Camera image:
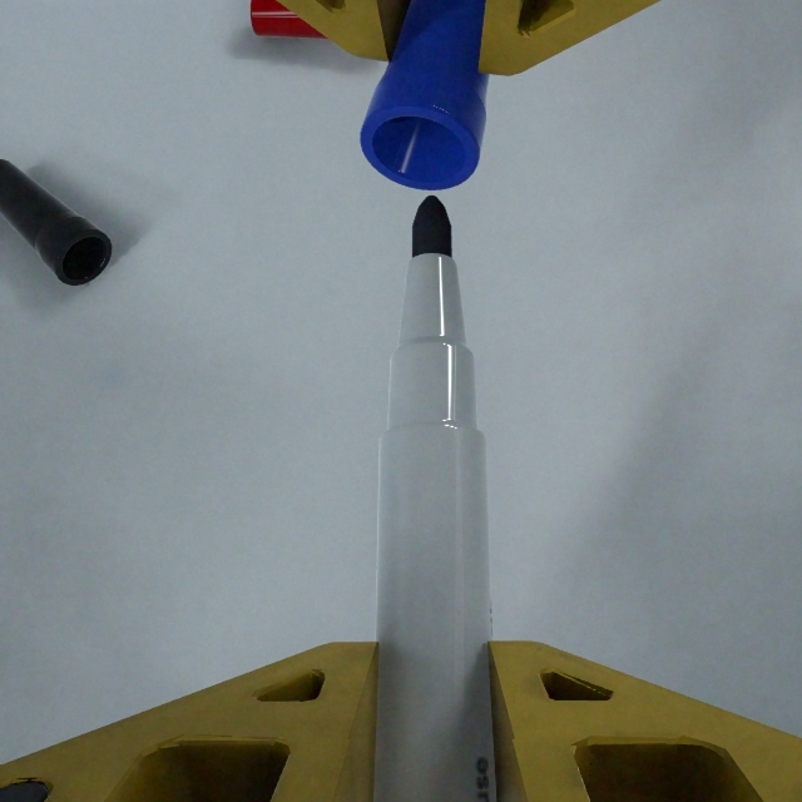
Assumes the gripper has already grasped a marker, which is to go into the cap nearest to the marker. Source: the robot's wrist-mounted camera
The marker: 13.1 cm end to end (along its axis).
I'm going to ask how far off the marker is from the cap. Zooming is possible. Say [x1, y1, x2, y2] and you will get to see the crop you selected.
[260, 20, 690, 450]
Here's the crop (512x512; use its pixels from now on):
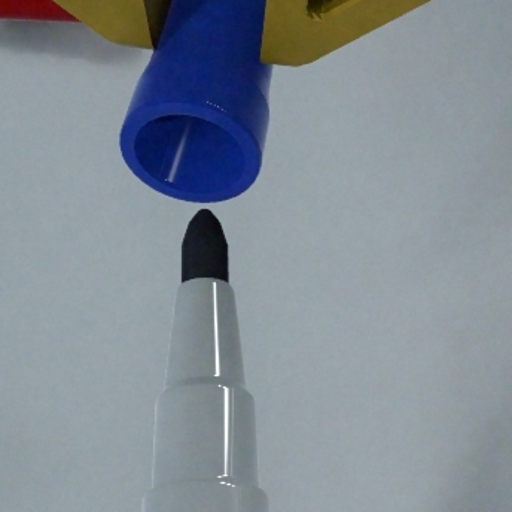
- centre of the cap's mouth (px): (189, 156)
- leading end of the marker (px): (204, 210)
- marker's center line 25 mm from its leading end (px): (205, 454)
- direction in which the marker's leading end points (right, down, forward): [0.01, -0.95, 0.32]
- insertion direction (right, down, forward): [0.21, -0.88, 0.43]
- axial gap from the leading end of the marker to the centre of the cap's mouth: 2.7 mm
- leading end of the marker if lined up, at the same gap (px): (183, 178)
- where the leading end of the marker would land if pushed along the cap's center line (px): (209, 189)
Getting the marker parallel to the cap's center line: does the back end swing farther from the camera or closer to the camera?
closer
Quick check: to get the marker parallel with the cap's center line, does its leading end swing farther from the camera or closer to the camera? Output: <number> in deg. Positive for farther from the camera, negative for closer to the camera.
6
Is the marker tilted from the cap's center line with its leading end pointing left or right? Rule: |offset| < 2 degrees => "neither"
left
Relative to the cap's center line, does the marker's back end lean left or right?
right
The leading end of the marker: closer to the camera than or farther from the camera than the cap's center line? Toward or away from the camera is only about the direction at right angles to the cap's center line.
farther
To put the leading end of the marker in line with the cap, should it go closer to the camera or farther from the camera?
closer
